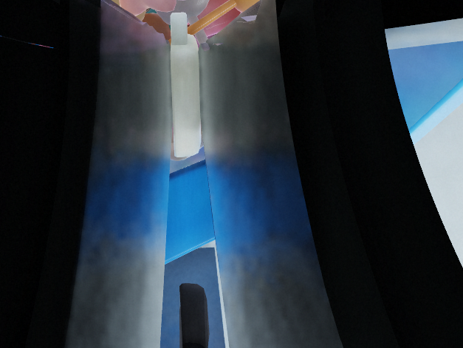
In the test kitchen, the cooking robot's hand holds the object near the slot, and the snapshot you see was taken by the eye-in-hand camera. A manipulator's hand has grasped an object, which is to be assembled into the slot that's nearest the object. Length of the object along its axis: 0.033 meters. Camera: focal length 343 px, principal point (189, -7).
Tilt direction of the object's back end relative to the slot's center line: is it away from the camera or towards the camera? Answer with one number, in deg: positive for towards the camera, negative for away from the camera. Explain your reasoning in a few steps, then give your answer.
Leading end at (186, 145)
30 mm back along its center line: (183, 25)
If it were straight, that would be at (181, 23)
The difference has a component of 1.5 px towards the camera
At about 1.37 px/mm, that's 1.5 / 1.37 = 1.1 mm
Its back end leans asin(1.1 / 30) = 2° that way, so its leading end points away from the camera
=> 2
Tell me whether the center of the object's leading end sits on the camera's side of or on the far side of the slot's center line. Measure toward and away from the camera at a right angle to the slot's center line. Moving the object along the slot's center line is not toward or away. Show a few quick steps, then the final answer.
Leading end at (186, 145), slot at (193, 316)
Gap along the axis ≈ 37.8 mm
Pushed straight in, it lands at (192, 274)
Its miss has a component of 42.2 px away from the camera
Scale that way ≈ 4.35 px/mm
Offset = 42.2 / 4.35 = 9.7 mm
=> Far side
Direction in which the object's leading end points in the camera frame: [0.02, 0.97, 0.24]
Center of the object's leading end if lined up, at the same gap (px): (188, 175)
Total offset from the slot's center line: 9.7 mm
